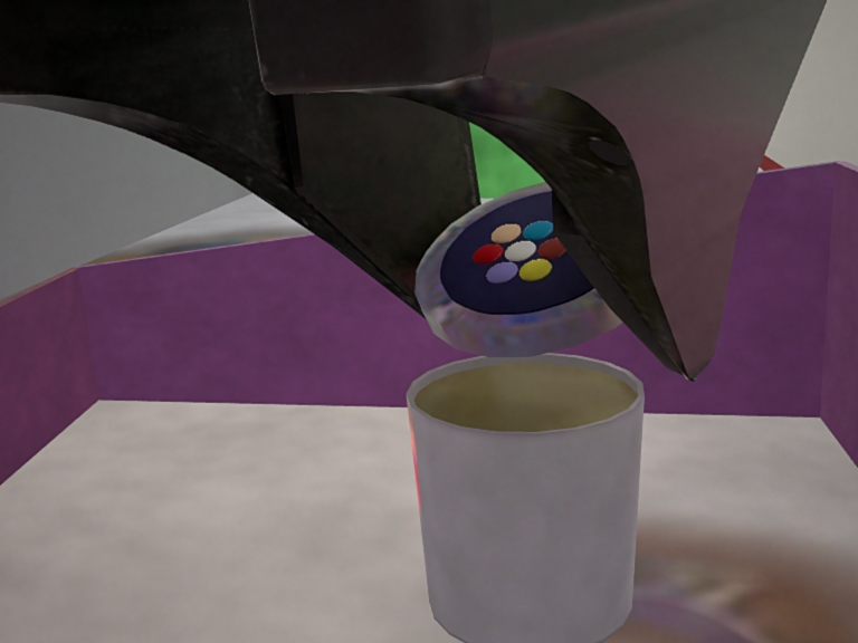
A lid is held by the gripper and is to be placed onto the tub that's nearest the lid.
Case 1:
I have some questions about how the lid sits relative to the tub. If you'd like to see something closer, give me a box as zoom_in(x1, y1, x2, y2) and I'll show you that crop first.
zoom_in(360, 200, 720, 560)
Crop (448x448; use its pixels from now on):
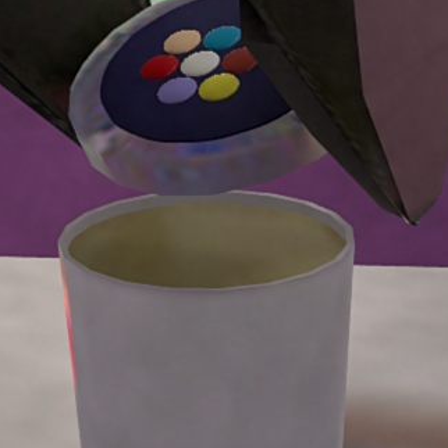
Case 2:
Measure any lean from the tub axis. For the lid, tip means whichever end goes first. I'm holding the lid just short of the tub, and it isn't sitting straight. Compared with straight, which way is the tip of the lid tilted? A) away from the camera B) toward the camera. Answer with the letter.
A
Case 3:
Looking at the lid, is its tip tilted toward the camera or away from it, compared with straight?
away
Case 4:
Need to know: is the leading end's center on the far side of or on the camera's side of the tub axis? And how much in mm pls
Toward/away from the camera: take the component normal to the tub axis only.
Far side, 7.5 mm
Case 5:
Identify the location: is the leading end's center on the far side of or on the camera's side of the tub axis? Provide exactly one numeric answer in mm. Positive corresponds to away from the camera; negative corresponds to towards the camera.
7.5
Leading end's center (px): x=229, y=88
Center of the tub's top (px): x=204, y=234
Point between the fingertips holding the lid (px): x=244, y=194
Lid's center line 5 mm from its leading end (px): x=220, y=62
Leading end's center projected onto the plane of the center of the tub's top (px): x=231, y=217
